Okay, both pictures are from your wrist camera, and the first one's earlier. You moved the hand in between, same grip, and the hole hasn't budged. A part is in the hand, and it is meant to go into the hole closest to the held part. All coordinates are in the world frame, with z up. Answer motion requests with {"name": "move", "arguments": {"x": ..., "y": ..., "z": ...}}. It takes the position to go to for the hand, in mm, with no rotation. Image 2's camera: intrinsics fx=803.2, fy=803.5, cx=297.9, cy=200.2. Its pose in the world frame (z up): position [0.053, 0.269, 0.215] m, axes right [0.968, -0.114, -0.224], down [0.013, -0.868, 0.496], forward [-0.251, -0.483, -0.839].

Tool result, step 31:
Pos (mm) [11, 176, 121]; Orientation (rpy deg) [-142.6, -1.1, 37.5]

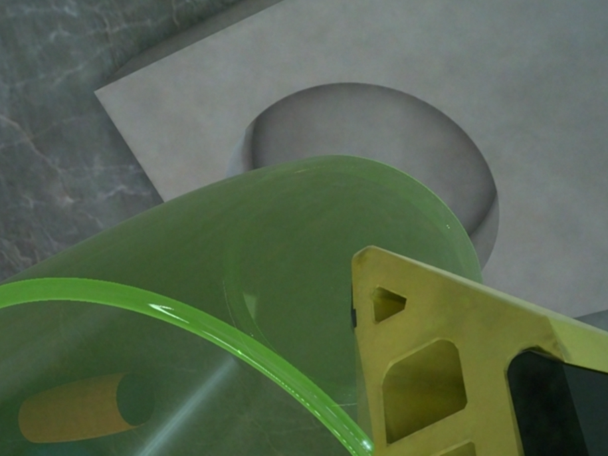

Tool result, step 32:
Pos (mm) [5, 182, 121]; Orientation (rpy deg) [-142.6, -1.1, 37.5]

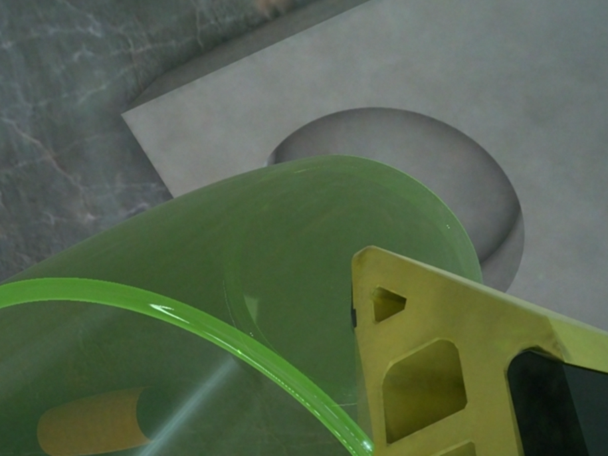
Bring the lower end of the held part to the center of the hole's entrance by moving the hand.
{"name": "move", "arguments": {"x": 7, "y": 173, "z": 86}}
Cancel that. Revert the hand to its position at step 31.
{"name": "move", "arguments": {"x": 11, "y": 176, "z": 121}}
